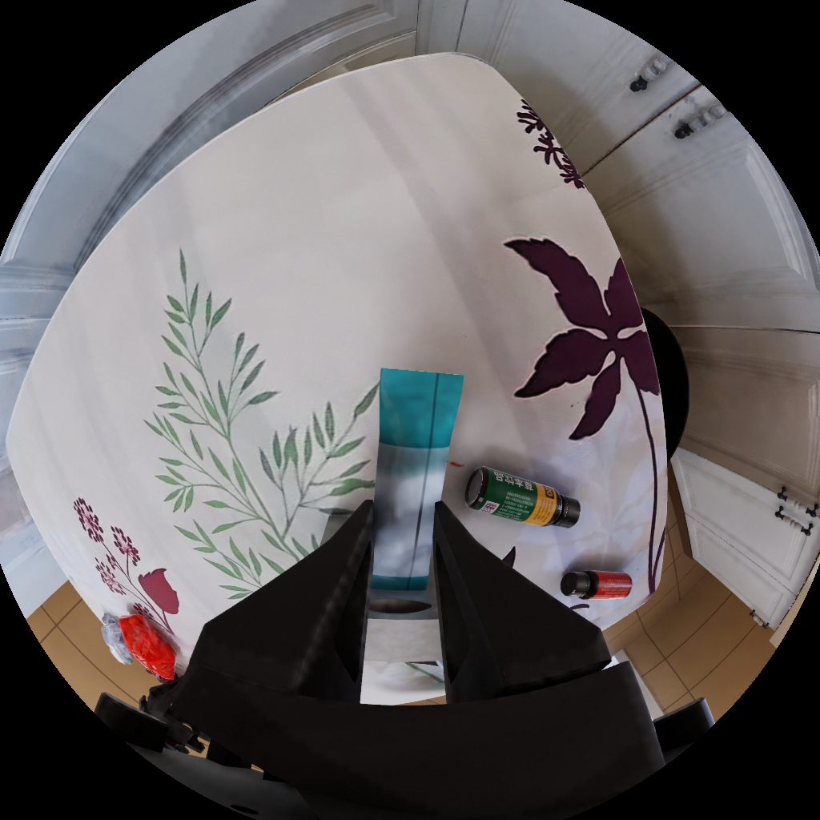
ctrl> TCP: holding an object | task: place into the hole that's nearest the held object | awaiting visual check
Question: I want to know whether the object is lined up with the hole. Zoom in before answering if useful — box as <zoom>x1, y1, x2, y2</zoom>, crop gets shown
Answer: <zoom>220, 310, 550, 640</zoom>
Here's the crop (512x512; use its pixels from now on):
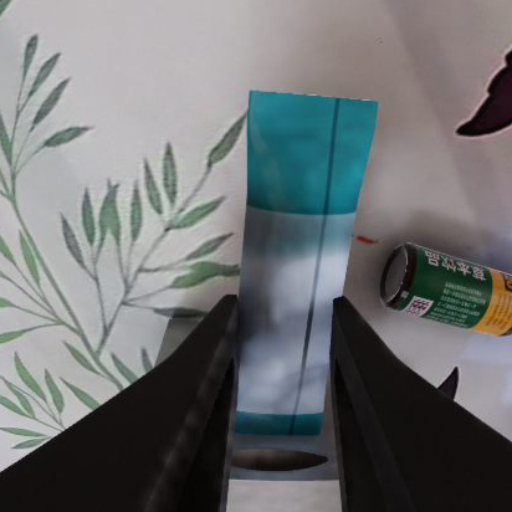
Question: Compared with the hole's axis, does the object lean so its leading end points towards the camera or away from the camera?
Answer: Away
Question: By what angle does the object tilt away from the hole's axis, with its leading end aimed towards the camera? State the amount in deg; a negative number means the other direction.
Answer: -4
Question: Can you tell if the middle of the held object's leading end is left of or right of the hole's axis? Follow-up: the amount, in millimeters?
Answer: 0.1 mm right
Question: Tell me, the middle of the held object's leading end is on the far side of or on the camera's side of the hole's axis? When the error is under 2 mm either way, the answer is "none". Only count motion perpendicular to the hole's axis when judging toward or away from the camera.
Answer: Far side
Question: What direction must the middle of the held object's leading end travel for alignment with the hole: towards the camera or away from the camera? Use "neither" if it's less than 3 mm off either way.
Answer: Towards
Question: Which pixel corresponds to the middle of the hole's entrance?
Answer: [271, 459]
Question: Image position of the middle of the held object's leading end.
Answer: [274, 434]
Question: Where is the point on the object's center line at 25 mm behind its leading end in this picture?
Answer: [282, 372]
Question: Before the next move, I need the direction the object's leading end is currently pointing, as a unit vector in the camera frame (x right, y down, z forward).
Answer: [-0.10, 0.96, 0.27]
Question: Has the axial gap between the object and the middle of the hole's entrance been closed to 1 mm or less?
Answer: Yes
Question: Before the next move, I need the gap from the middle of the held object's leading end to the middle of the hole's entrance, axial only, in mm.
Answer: 0.8
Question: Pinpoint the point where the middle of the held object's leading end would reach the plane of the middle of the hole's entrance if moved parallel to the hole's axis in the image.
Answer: [274, 435]
